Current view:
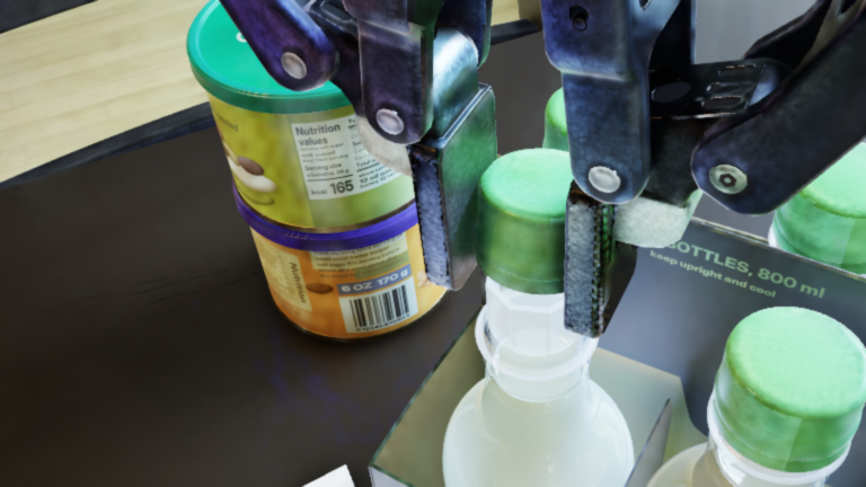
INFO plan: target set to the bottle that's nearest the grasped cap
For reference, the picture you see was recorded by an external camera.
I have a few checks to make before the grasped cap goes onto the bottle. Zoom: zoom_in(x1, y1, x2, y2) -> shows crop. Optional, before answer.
zoom_in(430, 150, 630, 350)
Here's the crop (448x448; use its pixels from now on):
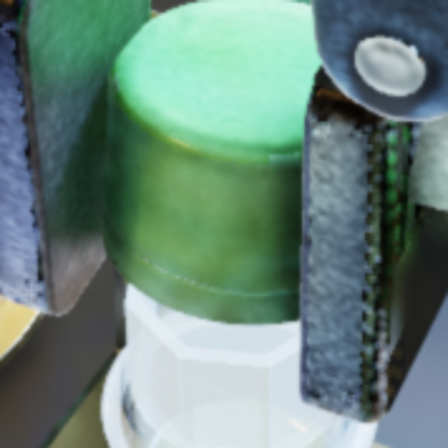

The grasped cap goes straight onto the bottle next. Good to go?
Not yet. Tilt the grasped cap's back end 3° left and 8° towards the camera, pivoting on its bottom. Move the grasped cap 3.1 mm towards the camera. Then push it straight on.

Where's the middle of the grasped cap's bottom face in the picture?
(243,231)

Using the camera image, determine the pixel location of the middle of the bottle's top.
(237,280)

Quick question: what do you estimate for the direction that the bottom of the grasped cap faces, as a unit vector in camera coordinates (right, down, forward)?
[0.02, 0.78, 0.62]

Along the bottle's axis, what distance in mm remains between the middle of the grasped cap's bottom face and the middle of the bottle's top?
3.1 mm

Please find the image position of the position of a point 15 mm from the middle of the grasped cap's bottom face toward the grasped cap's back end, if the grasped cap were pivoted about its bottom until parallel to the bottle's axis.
(243,109)

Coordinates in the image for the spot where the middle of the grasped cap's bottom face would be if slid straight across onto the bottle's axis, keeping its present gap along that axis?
(237,257)

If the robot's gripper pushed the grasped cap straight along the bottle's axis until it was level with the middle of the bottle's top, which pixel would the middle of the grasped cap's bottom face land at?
(243,254)
